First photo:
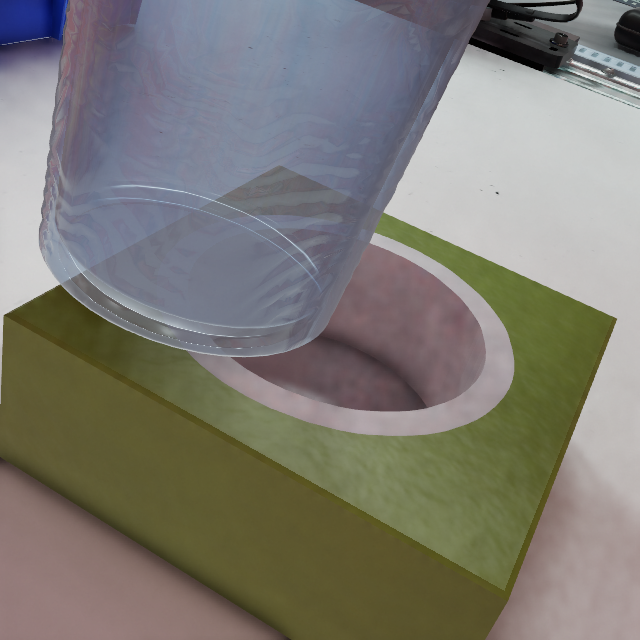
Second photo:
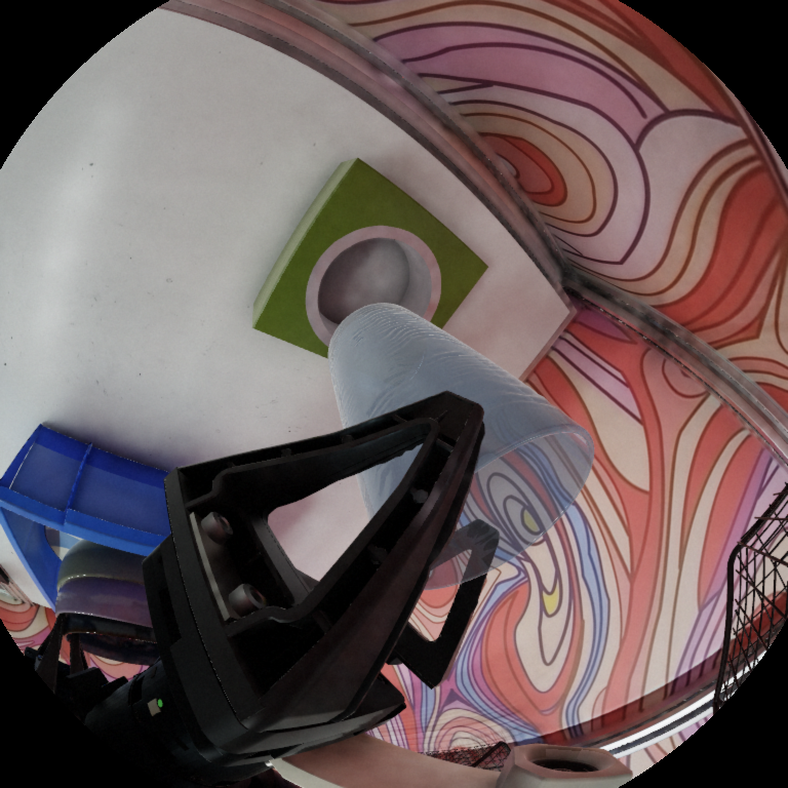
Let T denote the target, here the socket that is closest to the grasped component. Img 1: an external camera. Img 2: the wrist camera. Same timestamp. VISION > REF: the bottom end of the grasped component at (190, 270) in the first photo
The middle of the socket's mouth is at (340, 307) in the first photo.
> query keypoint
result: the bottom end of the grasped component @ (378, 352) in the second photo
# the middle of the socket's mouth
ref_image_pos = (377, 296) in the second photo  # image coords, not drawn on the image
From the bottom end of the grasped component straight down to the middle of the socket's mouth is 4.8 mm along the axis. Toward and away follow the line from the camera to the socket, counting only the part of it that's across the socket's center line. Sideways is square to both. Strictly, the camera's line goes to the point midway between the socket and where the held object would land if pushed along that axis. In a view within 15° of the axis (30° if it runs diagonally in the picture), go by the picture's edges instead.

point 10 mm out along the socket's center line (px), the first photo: (350, 273)
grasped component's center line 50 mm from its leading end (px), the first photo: (255, 59)
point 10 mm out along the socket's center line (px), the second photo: (383, 302)
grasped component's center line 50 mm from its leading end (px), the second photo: (406, 390)
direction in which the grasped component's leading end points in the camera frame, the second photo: [-0.33, -0.51, 0.80]
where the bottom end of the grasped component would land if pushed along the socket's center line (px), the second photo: (376, 348)
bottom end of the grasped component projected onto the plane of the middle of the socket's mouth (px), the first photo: (187, 287)

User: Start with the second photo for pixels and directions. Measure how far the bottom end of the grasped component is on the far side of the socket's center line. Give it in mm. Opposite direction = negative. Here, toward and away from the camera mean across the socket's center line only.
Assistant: 30.1

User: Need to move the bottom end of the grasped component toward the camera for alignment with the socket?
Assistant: yes

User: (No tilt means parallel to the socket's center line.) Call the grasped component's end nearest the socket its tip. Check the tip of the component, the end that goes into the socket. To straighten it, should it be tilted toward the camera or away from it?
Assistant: Toward the camera

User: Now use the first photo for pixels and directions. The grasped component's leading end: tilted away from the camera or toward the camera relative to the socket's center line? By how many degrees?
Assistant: toward, 4 degrees

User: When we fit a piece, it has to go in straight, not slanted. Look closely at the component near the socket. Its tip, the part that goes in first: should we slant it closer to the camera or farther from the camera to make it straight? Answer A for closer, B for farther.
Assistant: B
